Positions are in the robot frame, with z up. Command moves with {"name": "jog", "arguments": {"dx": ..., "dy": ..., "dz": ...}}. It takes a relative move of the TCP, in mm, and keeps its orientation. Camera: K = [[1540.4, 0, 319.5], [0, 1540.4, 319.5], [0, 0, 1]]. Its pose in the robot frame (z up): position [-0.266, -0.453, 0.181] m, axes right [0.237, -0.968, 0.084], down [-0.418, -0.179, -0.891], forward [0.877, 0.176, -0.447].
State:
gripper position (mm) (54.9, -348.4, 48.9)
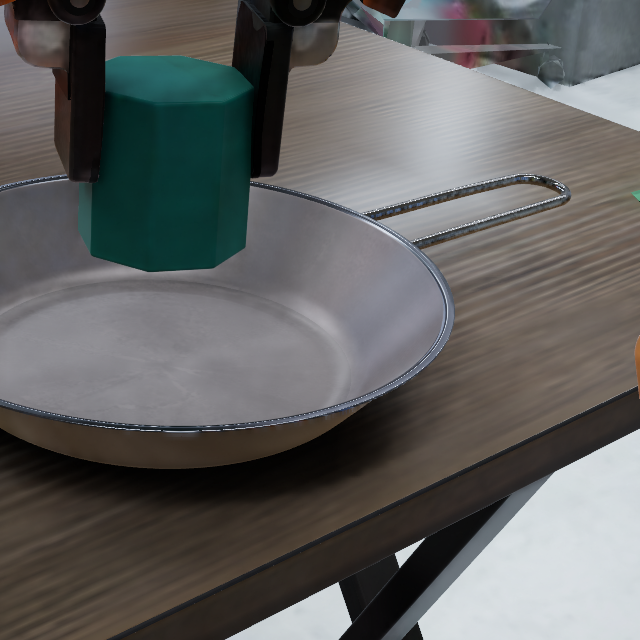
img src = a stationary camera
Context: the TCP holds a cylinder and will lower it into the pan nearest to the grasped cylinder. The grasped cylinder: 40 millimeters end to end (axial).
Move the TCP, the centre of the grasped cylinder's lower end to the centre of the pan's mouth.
{"name": "jog", "arguments": {"dx": -8.0, "dy": -3.8, "dz": -6.3}}

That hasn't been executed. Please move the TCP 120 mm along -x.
{"name": "jog", "arguments": {"dx": -120.0, "dy": 0.0, "dz": 0.0}}
